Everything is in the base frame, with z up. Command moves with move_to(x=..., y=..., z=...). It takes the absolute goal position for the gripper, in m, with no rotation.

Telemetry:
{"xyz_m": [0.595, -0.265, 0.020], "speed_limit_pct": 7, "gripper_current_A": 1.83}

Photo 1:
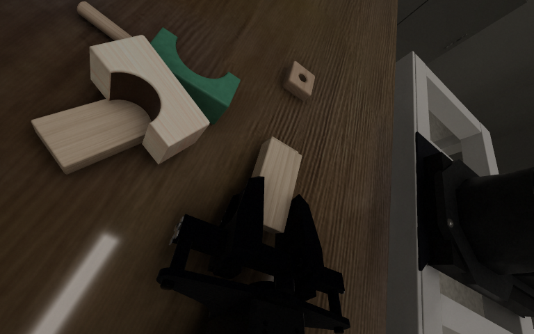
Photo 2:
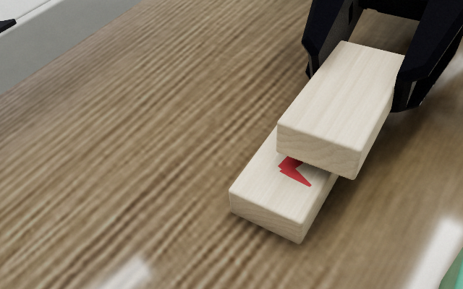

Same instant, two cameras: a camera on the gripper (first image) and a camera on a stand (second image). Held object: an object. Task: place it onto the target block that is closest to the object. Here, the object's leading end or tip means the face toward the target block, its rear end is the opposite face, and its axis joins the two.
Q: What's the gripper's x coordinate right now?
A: 0.595 m

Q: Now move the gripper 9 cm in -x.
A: move_to(x=0.505, y=-0.265, z=0.020)

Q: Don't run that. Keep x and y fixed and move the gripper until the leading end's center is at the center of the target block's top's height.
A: move_to(x=0.595, y=-0.265, z=0.015)
